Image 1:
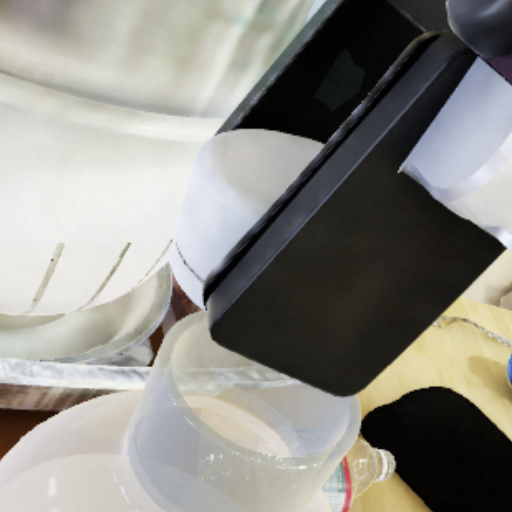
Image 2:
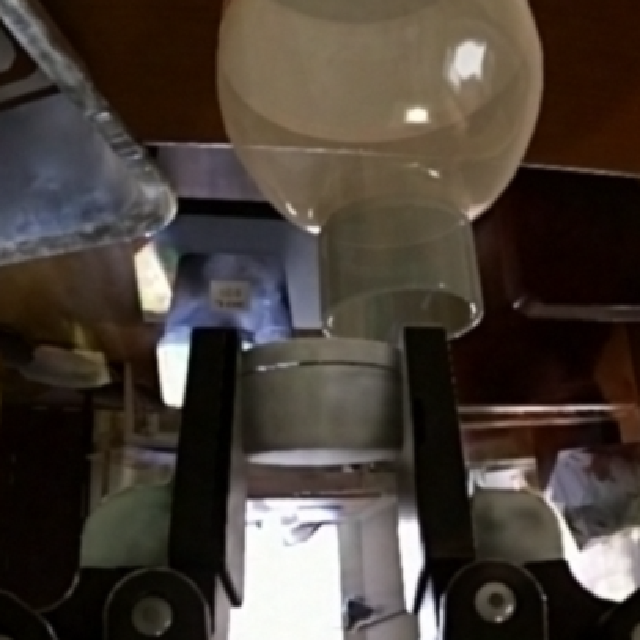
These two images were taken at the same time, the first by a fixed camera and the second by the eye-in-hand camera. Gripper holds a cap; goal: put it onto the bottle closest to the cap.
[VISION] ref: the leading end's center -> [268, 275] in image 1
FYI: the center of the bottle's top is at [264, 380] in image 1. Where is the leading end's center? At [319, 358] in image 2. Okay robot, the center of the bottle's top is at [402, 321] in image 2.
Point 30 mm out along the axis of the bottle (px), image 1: [376, 172]
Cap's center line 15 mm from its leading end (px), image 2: [321, 455]
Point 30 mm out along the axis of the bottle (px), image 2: [418, 509]
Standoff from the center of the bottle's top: 6 mm
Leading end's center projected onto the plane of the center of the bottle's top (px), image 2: [317, 323]
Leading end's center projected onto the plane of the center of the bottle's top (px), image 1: [251, 308]

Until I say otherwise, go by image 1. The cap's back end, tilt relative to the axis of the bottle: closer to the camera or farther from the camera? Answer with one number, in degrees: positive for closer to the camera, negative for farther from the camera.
2

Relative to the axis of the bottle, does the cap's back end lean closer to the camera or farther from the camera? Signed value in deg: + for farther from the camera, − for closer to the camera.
-2

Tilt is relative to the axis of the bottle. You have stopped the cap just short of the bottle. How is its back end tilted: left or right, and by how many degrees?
Left, 6°

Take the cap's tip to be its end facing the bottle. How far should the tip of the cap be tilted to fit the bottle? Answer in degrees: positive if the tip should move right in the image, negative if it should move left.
-6°

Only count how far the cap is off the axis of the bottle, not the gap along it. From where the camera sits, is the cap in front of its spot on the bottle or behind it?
behind

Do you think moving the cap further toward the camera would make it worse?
No
